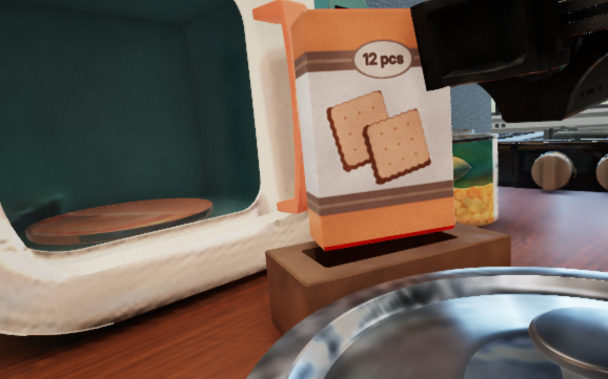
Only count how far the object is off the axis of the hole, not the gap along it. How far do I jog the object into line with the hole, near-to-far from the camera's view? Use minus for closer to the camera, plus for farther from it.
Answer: -2 mm

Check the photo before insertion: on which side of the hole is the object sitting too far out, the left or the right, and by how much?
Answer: The right, 1 mm

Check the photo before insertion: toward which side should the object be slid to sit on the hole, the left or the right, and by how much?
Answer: The left, 1 mm
